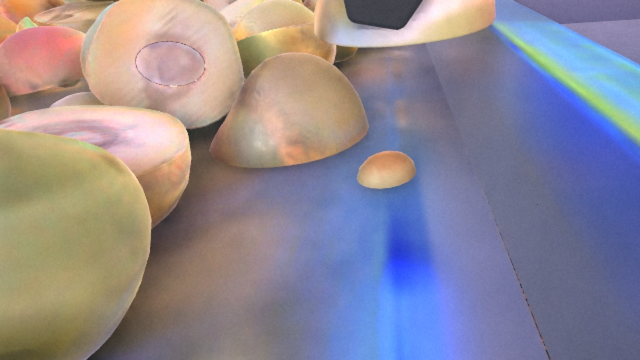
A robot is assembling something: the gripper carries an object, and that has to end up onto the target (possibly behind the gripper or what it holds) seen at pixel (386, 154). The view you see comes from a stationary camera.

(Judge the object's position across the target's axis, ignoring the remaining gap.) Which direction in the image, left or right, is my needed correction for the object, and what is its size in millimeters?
Left, 4 mm

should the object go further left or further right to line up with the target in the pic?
further left

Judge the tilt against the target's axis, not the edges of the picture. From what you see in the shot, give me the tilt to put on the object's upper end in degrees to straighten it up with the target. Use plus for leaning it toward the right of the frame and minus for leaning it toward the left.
2°

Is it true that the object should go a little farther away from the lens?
No

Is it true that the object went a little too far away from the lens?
Yes
